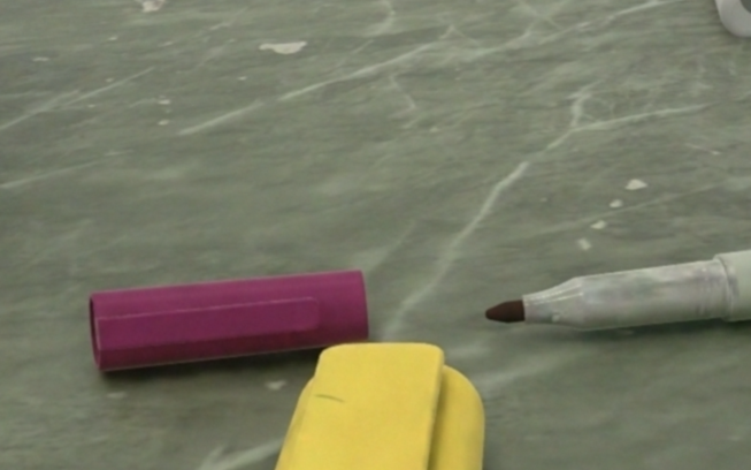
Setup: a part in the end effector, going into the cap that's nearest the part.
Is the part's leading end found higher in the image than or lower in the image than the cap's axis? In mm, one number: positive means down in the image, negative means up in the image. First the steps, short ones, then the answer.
Leading end at [485, 314], cap at [364, 305]
Gap along the axis ≈ 17.2 mm
Pushed straight in, it lands at [368, 326]
Its miss has a component of 21.5 px down in the image
Scale that way ≈ 6.79 px/mm
Offset = 21.5 / 6.79 = 3.2 mm
Answer: 3.2
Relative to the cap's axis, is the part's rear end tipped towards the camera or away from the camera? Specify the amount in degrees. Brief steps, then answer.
Leading end at [485, 314]
30 mm back along its center line: [687, 291]
If it were straight, that would be at [687, 294]
The difference has a component of 0.1 px towards the camera
At about 1.7 px/mm, that's 0.1 / 1.7 = 0.1 mm
Its rear end leans asin(0.1 / 30) = 0° that way
Answer: 0°
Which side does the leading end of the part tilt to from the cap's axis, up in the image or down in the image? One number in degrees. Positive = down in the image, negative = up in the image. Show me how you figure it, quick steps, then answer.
Leading end at [485, 314]
30 mm back along its center line: [687, 291]
If it were straight, that would be at [687, 294]
The difference has a component of 2.7 px up in the image
At about 6.84 px/mm, that's 2.7 / 6.84 = 0.4 mm
Its rear end leans asin(0.4 / 30) = 1° that way, so its leading end points down in the image
Answer: 1
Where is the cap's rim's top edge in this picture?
[361, 273]
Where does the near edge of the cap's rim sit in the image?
[366, 304]
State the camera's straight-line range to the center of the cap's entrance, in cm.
25.3 cm
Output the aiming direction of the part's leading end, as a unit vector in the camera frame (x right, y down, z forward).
[-0.99, 0.11, -0.01]
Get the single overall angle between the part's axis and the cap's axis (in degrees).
1°
